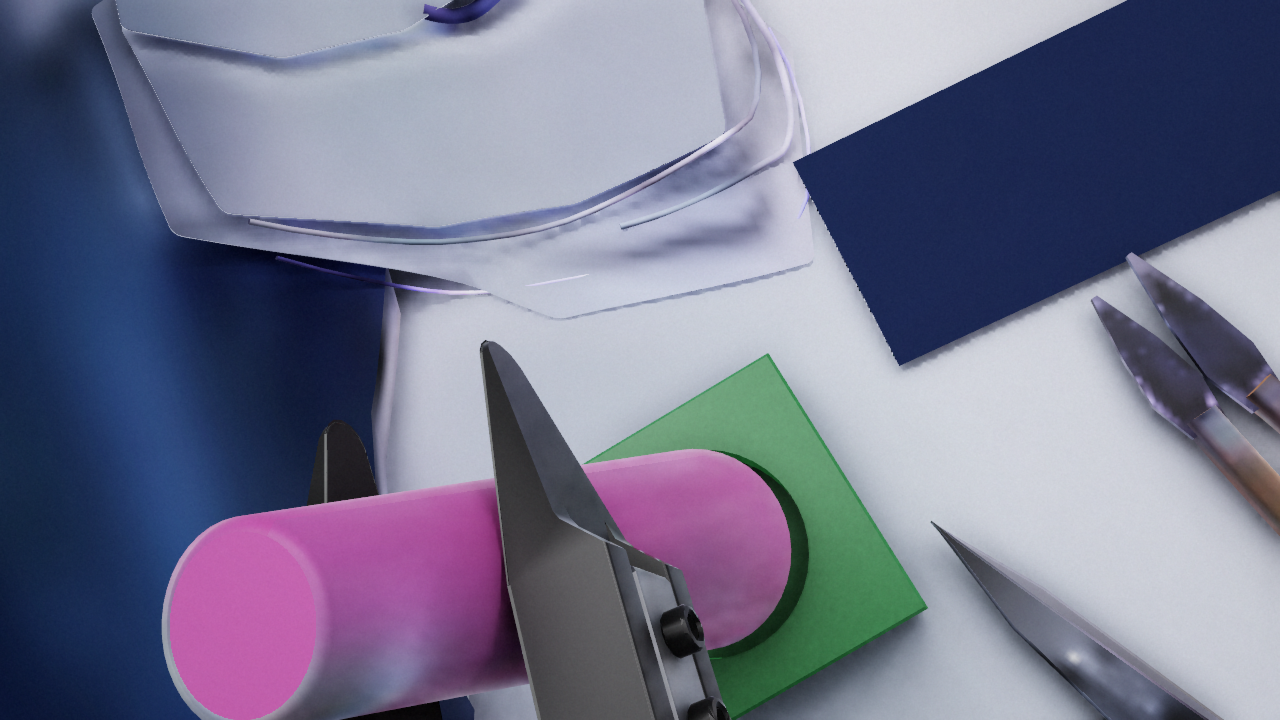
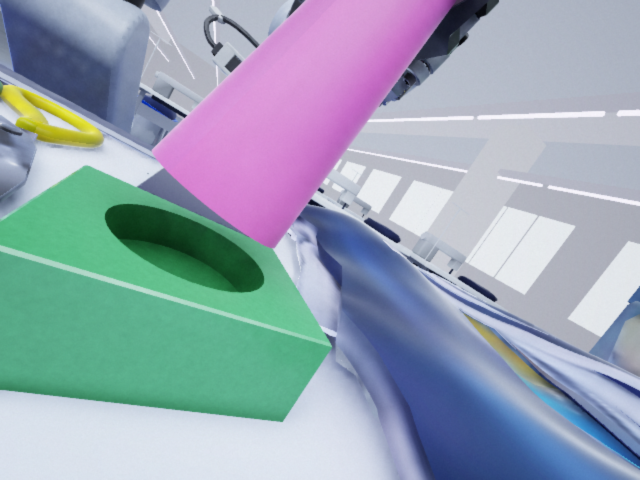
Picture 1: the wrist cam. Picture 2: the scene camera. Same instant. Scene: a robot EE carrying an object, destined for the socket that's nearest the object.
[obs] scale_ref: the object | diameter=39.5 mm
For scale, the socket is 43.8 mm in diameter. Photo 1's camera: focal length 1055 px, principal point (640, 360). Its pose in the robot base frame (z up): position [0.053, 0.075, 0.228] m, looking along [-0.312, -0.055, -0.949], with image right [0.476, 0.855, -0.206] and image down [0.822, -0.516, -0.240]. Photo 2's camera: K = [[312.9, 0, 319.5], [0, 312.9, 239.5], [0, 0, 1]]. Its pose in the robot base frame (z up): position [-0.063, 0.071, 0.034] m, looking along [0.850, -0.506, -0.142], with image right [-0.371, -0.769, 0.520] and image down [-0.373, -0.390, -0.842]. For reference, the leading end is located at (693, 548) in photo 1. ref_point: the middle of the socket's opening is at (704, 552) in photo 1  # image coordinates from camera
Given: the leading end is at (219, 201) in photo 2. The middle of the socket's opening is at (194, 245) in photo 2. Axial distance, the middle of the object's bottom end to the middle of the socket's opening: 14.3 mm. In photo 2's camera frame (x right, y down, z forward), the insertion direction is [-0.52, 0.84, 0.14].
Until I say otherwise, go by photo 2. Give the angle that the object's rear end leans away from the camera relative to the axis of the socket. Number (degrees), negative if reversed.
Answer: 4
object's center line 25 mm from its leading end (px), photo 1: (649, 556)
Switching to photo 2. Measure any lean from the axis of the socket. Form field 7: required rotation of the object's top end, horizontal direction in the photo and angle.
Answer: Left, 11°
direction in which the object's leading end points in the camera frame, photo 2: [-0.65, 0.76, 0.01]
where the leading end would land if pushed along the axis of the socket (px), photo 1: (704, 553)
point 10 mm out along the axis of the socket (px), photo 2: (211, 214)
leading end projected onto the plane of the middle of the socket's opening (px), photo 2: (194, 245)
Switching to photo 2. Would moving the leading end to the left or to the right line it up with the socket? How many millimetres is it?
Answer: 0.1 mm left
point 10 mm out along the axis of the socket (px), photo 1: (697, 548)
